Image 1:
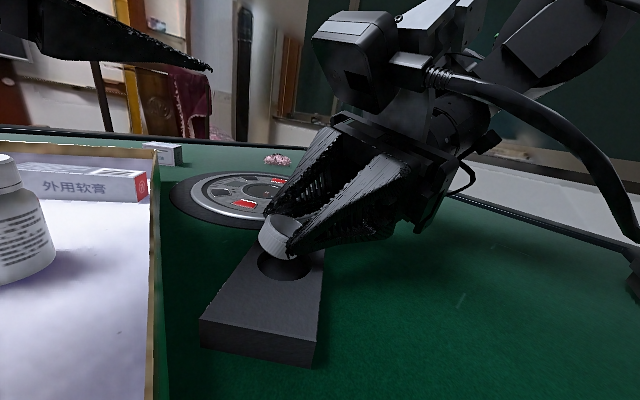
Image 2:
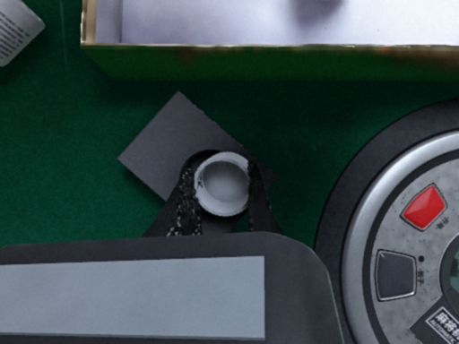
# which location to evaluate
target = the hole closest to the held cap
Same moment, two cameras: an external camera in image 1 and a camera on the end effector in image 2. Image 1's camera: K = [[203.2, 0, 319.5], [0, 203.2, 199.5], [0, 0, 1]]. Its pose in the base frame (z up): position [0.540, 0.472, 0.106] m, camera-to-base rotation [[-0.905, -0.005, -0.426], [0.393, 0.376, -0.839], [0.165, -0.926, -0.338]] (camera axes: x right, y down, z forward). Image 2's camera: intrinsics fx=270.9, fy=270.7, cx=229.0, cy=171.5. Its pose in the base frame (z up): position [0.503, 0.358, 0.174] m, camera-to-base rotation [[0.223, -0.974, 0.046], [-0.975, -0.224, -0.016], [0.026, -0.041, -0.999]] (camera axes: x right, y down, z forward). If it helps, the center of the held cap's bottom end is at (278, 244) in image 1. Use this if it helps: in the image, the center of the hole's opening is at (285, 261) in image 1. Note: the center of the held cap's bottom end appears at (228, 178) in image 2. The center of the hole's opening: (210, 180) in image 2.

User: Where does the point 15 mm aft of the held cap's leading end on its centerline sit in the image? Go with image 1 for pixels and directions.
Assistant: (288, 227)
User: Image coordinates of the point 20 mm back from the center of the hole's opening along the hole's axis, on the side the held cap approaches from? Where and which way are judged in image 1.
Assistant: (288, 235)
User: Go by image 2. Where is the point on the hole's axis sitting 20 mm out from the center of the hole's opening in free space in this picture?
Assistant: (208, 180)
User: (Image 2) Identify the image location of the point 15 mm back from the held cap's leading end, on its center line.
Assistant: (223, 187)
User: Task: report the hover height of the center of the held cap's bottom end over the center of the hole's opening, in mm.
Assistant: 7.5 mm
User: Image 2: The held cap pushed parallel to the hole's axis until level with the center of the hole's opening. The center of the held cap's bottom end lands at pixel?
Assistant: (228, 178)
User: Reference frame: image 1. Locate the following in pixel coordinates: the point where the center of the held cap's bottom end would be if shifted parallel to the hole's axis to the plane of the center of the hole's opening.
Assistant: (277, 253)
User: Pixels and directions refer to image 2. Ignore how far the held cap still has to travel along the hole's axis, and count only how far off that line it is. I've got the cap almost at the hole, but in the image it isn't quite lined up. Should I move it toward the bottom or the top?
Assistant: bottom
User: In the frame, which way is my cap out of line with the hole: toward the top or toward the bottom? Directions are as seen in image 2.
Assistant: top
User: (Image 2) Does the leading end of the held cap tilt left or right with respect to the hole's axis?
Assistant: right
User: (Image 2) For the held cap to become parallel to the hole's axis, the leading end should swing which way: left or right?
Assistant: left
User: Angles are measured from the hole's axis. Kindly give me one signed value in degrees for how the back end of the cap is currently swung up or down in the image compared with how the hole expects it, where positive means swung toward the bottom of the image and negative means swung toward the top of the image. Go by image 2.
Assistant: +17.5°
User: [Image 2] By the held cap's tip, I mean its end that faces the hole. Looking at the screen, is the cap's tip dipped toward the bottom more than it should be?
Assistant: No
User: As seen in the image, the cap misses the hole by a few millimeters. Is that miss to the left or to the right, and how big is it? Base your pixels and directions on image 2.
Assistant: To the right, 9.9 mm
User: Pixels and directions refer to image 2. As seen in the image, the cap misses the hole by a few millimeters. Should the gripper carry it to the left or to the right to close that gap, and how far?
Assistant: To the left, 9.9 mm
